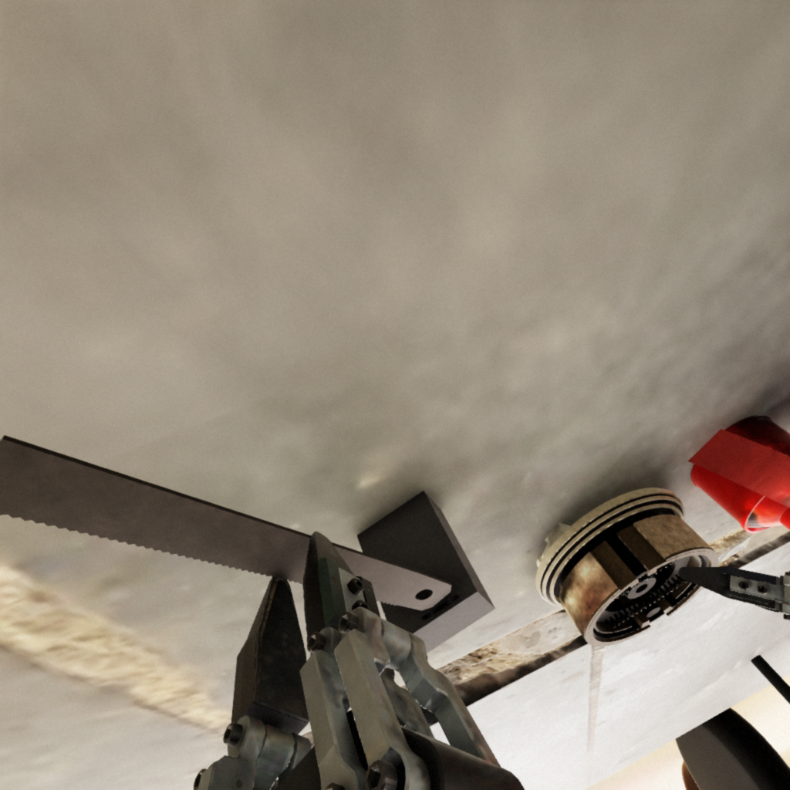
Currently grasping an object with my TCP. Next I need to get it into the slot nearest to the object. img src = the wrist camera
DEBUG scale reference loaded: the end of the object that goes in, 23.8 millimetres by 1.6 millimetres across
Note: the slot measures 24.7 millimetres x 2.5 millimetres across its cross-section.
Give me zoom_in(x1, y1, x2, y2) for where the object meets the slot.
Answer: zoom_in(320, 480, 500, 660)
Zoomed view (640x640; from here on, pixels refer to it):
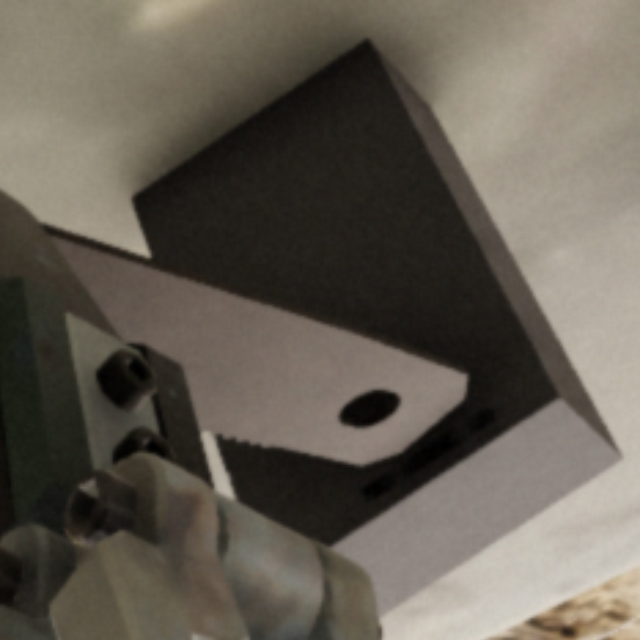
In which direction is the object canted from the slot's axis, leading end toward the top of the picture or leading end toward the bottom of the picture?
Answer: Up
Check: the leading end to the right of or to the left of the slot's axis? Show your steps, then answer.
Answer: Leading end at (430,421), slot at (428,454)
Gap along the axis ≈ 4.7 mm
Pushed straight in, it lands at (441,431)
Its miss has a component of 15.3 px to the right
Scale that way ≈ 5.92 px/mm
Offset = 15.3 / 5.92 = 2.6 mm
Final answer: Right
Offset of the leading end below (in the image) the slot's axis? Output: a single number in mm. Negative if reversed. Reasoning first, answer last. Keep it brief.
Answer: Leading end at (430,421), slot at (428,454)
Gap along the axis ≈ 4.7 mm
Pushed straight in, it lands at (441,431)
Its miss has a component of 20.8 px toward the top of the picture
Scale that way ≈ 6.54 px/mm
Offset = 20.8 / 6.54 = 3.2 mm
Final answer: -3.2
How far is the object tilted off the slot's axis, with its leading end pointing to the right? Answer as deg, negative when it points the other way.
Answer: 10
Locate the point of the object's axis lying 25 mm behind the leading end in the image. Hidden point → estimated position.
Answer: (336,395)
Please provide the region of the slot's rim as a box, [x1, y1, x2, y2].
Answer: [360, 404, 496, 504]
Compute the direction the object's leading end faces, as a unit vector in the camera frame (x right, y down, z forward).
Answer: [0.61, 0.43, 0.66]
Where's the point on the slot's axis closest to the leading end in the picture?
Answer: (416,445)
